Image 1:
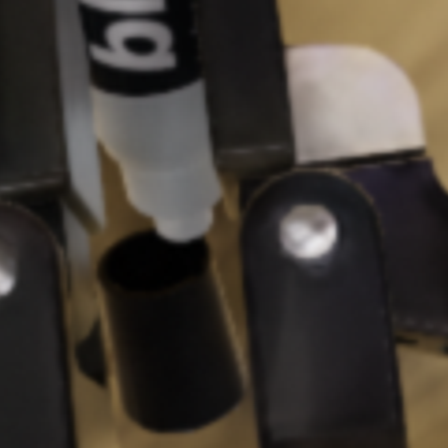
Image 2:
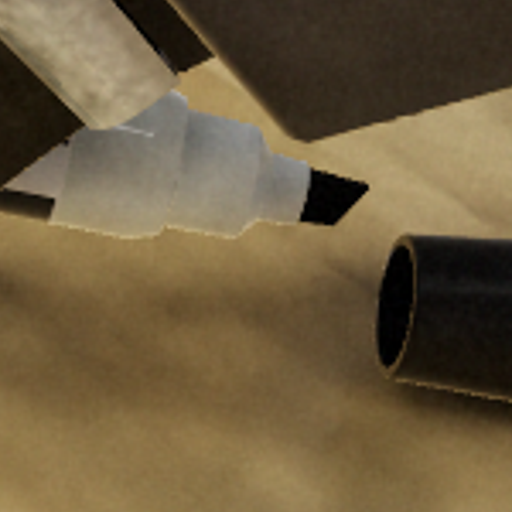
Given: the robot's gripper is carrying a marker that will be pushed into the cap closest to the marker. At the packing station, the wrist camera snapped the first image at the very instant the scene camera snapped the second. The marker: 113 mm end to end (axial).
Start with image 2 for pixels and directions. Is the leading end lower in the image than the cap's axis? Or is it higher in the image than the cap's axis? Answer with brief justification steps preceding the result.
Leading end at (364, 199), cap at (394, 305)
Gap along the axis ≈ 4.7 mm
Pushed straight in, it lands at (407, 204)
Its miss has a component of 101.9 px toward the top of the picture
Scale that way ≈ 9.53 px/mm
Offset = 101.9 / 9.53 = 10.7 mm
Answer: higher
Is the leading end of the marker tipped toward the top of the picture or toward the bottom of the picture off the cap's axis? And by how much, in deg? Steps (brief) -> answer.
Leading end at (364, 199)
20 mm back along its center line: (179, 159)
If it were straight, that would be at (176, 175)
The difference has a component of 15.6 px toward the top of the picture
At about 9.72 px/mm, that's 15.6 / 9.72 = 1.6 mm
Its tail end leans asin(1.6 / 20) = 5° that way, so its leading end points toward the bottom of the picture
Answer: down, 5°
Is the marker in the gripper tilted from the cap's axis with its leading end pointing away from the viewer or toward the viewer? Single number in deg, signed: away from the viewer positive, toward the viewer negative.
1
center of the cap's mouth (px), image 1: (153, 260)
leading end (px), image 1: (193, 268)
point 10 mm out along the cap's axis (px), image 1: (139, 200)
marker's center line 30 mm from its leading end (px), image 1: (156, 72)
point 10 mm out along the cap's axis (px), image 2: (302, 294)
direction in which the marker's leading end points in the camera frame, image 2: [0.97, 0.19, 0.13]
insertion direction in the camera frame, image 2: [0.99, 0.12, 0.11]
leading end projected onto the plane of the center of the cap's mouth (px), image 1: (199, 296)
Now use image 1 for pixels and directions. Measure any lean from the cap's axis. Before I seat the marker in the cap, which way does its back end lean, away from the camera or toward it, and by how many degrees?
Toward the camera, by 5 degrees.
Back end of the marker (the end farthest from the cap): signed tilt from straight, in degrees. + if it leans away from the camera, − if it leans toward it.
-5°
